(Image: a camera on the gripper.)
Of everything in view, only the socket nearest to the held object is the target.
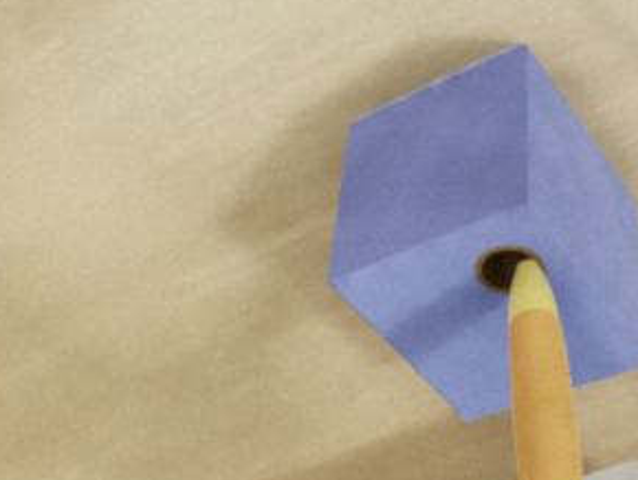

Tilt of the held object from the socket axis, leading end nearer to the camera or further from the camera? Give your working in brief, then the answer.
If it were straight, the held object would be seen about 46° from end-on
It's seen about 43° from end-on
Its rear end leans 46 - 43 = 3° nearer to the camera, so its leading end points further from the camera
Final answer: further

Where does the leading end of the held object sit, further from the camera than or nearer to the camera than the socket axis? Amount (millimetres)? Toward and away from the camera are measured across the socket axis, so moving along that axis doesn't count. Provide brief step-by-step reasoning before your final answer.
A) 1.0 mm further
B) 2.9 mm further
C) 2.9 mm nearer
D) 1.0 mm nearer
Leading end at (527, 266), socket at (509, 270)
Gap along the axis ≈ 1.5 mm
Pushed straight in, it lands at (527, 260)
Its miss has a component of 10.4 px nearer to the camera
Scale that way ≈ 3.6 px/mm
Offset = 10.4 / 3.6 = 2.9 mm
Final answer: C

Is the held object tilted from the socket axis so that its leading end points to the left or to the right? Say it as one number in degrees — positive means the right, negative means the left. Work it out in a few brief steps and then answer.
Leading end at (527, 266)
30 mm back along its center line: (540, 383)
If it were straight, that would be at (526, 390)
The difference has a component of 13.7 px to the right
At about 5.75 px/mm, that's 13.7 / 5.75 = 2.4 mm
Its rear end leans asin(2.4 / 30) = 5° that way, so its leading end points to the left
Final answer: -5

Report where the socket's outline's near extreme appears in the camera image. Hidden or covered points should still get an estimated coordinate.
(509, 250)

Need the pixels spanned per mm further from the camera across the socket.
3.6
